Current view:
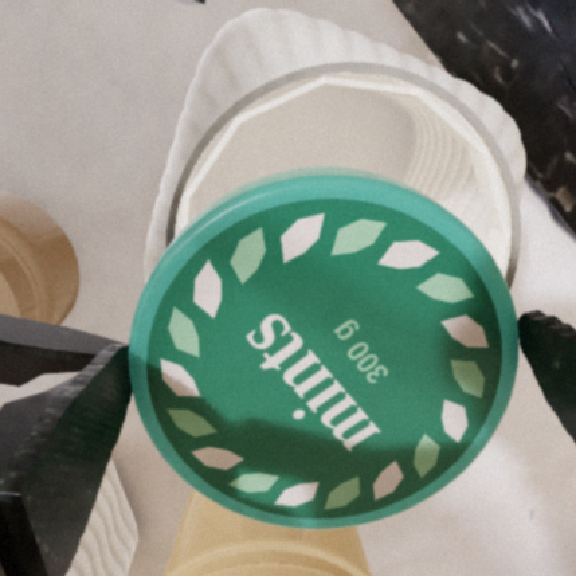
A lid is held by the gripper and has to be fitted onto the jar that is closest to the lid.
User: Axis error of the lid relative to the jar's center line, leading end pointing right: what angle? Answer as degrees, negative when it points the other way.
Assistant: 0.3
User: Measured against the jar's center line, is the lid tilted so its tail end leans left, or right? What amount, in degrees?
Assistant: left, 0.3°
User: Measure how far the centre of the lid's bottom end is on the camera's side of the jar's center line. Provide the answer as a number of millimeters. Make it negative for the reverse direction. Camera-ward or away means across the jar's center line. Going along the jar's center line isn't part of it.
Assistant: -19
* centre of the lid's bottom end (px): (320, 355)
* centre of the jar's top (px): (343, 259)
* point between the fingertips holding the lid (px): (318, 335)
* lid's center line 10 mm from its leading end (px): (323, 373)
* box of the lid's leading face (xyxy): [138, 167, 501, 500]
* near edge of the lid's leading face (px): (262, 176)
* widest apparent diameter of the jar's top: 363 px
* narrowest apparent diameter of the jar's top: 342 px
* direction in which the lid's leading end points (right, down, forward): [-0.01, -0.40, 0.92]
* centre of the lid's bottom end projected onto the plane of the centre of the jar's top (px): (317, 342)
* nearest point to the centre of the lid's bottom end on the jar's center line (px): (347, 268)
